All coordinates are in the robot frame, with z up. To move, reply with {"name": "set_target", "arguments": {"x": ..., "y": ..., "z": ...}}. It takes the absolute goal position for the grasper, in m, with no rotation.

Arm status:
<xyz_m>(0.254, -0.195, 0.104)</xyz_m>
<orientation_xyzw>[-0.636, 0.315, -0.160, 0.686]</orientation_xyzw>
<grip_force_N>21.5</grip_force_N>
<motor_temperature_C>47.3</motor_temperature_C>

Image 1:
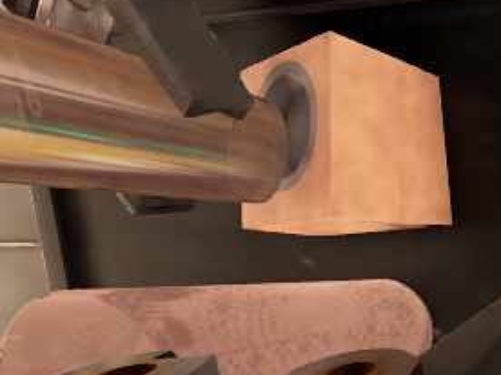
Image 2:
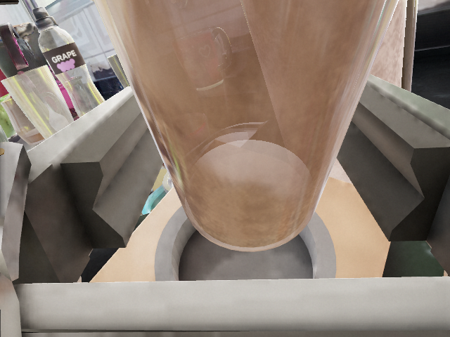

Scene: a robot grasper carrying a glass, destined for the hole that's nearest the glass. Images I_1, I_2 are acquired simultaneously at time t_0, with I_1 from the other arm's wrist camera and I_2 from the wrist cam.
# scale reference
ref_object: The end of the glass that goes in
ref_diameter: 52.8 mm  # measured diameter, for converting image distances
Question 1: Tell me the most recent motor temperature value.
47.3 C
